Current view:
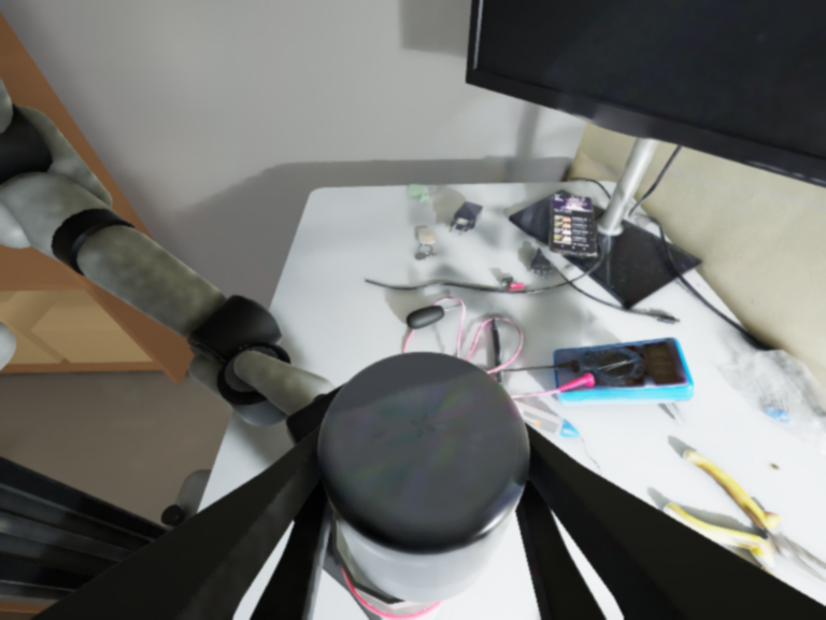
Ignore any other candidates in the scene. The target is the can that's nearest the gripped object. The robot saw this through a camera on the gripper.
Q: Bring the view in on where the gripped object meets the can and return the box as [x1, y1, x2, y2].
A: [210, 260, 570, 620]
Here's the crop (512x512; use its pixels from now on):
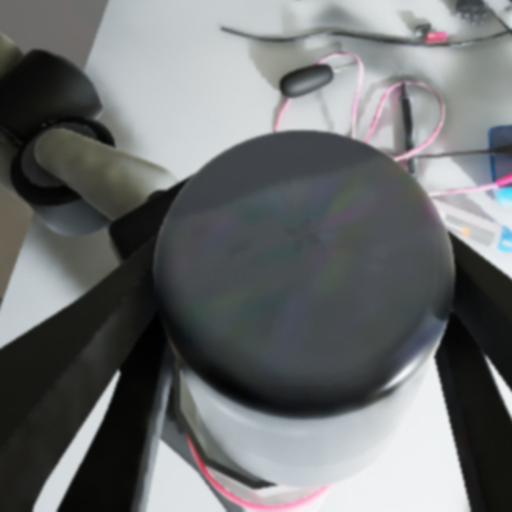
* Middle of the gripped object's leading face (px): (302, 344)
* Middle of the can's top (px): (269, 363)
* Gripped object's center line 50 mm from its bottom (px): (302, 236)
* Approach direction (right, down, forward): [0.02, 0.68, 0.73]

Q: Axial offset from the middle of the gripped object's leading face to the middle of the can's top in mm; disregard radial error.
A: Can't tell exactly from nearly end-on: about 0 to 10 mm. A look from the side would settle it.
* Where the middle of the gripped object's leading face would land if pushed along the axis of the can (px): (302, 350)

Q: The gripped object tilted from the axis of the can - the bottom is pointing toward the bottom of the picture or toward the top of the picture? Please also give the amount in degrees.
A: Down, 5.2°

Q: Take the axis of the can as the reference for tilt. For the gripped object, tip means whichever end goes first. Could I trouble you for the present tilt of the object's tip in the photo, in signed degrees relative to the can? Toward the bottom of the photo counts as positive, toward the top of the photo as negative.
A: +5.2°

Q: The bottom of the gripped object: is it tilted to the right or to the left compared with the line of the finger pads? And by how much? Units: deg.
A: Left, 0.6°

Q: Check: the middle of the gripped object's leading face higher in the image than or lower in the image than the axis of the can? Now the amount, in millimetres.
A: Higher, 2.8 mm

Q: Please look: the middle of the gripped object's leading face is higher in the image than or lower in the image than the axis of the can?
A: Higher
